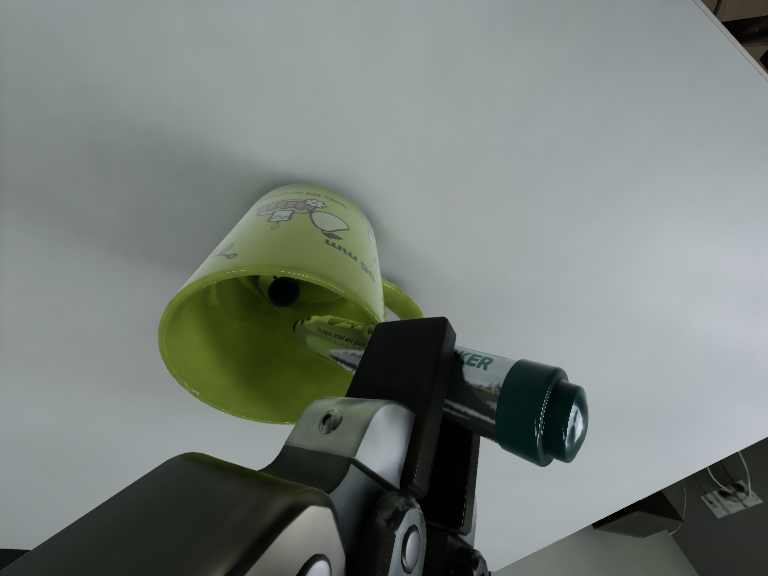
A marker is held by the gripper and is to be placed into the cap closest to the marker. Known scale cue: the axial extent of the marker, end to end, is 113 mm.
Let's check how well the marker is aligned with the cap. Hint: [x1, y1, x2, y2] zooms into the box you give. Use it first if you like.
[240, 250, 350, 360]
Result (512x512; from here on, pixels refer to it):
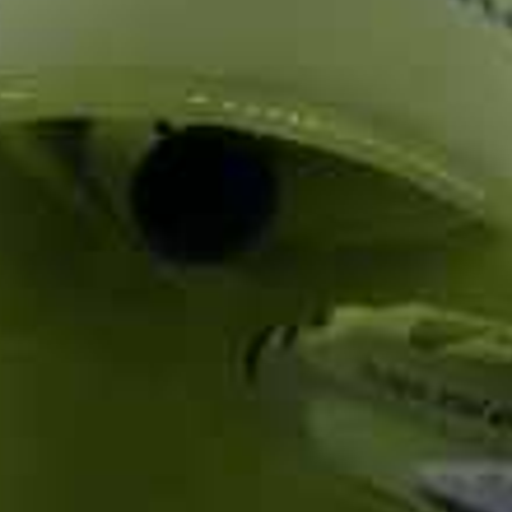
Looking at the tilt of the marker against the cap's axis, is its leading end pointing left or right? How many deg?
left, 9°
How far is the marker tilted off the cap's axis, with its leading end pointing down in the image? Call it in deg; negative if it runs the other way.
6
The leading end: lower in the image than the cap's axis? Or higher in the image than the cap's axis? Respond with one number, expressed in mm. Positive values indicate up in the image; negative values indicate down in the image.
-7.2
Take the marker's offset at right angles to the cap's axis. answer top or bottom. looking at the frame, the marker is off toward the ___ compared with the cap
bottom
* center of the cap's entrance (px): (205, 195)
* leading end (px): (261, 354)
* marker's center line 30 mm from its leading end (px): (433, 414)
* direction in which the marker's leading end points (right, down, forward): [-0.69, -0.08, 0.72]
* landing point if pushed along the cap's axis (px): (162, 261)
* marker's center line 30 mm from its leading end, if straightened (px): (382, 469)
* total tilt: 11°
